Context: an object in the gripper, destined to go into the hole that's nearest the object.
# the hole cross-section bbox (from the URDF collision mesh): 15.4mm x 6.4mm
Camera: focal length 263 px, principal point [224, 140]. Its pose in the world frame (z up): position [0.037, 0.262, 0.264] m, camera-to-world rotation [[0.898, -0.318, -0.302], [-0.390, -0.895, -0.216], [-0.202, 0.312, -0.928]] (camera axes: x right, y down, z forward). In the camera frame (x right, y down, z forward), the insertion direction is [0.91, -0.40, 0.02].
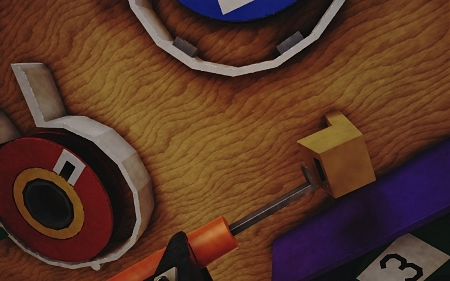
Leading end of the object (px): [310, 175]
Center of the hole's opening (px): [320, 171]
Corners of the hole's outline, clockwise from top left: [313, 156], [318, 160], [328, 187], [322, 182]
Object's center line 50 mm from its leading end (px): [226, 223]
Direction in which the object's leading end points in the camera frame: [0.87, -0.48, 0.04]
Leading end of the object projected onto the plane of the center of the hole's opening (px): [319, 171]
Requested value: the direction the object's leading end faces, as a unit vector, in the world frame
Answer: [0.93, 0.08, -0.37]
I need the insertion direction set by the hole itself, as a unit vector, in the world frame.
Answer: [0.94, 0.00, -0.33]
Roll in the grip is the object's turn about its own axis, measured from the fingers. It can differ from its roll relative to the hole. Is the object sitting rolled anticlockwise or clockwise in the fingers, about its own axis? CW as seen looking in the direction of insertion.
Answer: Anticlockwise
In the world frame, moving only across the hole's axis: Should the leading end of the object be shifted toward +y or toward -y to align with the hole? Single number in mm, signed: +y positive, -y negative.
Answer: 0.7
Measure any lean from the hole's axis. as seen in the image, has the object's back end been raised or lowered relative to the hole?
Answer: it's been lowered.
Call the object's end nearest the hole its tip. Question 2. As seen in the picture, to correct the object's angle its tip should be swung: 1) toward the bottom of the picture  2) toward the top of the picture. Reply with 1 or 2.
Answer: 1
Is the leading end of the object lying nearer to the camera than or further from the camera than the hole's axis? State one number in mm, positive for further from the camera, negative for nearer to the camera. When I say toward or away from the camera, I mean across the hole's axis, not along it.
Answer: 1.9
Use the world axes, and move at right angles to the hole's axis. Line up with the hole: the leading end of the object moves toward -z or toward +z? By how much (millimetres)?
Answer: +z, 1.7 mm
